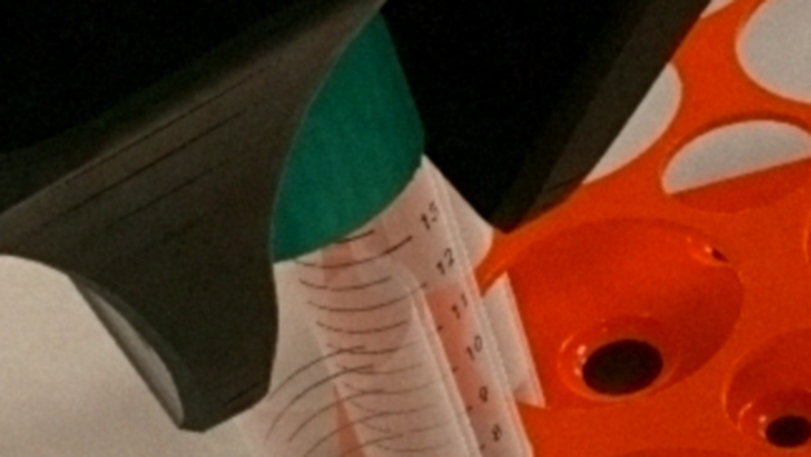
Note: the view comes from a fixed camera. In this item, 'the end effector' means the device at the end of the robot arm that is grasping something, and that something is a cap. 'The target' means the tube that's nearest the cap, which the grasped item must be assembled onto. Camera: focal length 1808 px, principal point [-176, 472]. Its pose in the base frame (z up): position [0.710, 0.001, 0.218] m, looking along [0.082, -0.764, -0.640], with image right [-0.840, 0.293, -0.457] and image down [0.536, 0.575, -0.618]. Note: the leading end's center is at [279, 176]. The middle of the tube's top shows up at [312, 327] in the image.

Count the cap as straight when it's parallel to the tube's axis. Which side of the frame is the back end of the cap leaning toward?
Right
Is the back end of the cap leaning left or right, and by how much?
Right, 2°
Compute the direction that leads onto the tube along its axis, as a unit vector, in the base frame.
[0.00, 0.00, -1.00]
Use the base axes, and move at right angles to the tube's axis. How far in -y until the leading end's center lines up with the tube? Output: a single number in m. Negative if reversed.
-0.0036
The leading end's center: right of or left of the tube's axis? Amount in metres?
Right, 0.0020 m
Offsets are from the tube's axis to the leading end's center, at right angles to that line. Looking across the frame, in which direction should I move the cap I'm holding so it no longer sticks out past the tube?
To the left.
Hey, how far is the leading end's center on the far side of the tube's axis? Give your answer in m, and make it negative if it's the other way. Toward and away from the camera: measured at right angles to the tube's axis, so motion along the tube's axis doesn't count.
+0.0043
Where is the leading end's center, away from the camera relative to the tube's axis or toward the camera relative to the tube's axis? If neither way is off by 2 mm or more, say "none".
Away
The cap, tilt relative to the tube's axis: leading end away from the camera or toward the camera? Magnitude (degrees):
Toward, 5°
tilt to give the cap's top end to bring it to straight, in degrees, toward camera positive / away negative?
+5°
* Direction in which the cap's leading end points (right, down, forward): [0.42, 0.69, 0.59]
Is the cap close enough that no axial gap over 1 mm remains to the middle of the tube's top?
No
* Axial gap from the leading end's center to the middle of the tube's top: 0.0116 m
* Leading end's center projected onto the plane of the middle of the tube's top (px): [323, 283]
